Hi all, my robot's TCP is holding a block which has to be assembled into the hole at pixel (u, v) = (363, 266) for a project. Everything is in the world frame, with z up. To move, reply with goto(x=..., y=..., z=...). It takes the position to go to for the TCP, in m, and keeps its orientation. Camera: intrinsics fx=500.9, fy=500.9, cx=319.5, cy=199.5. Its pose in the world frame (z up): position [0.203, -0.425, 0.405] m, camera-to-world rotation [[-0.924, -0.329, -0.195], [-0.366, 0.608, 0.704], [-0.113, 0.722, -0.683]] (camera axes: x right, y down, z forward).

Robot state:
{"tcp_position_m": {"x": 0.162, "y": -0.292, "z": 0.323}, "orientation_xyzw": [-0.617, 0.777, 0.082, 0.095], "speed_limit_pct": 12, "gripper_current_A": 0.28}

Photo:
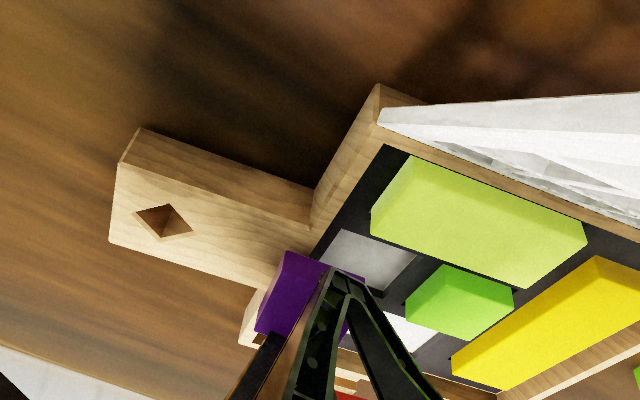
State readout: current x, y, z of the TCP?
{"x": 0.162, "y": -0.292, "z": 0.323}
